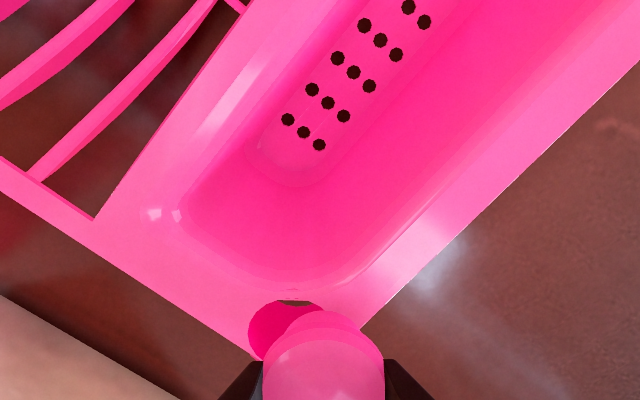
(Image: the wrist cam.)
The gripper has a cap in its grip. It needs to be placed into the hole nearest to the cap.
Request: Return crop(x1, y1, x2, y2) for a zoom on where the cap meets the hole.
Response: crop(240, 120, 520, 400)
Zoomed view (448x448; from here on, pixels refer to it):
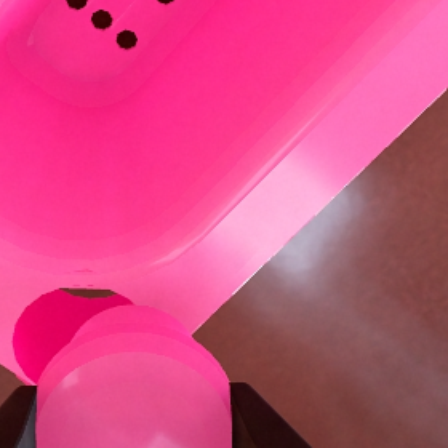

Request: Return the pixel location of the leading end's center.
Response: (132, 367)

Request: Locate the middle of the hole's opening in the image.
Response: (83, 344)

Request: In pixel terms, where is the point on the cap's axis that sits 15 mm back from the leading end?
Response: (133, 421)

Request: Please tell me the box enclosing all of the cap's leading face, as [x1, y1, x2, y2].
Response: [65, 304, 200, 428]

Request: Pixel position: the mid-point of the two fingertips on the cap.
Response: (133, 418)

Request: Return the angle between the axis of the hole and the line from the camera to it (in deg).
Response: 37

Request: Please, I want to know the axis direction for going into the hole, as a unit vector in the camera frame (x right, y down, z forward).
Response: [0.00, -0.36, 0.93]

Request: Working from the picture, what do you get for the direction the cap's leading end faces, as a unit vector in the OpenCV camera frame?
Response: [0.00, -0.20, 0.98]

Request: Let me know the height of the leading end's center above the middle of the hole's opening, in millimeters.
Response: 5.7

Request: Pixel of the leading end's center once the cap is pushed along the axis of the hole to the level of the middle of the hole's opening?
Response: (132, 345)

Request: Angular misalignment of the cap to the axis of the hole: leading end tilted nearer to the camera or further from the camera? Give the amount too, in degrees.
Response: 10 degrees further

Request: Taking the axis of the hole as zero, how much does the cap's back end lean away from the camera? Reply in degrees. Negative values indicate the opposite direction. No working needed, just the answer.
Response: -10

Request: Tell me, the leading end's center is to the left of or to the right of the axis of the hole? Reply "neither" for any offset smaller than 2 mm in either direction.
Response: Right

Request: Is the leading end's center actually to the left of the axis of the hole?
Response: No

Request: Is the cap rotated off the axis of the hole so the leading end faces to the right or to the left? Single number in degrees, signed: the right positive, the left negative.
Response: 0

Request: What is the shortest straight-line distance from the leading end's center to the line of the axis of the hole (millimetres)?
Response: 8.3
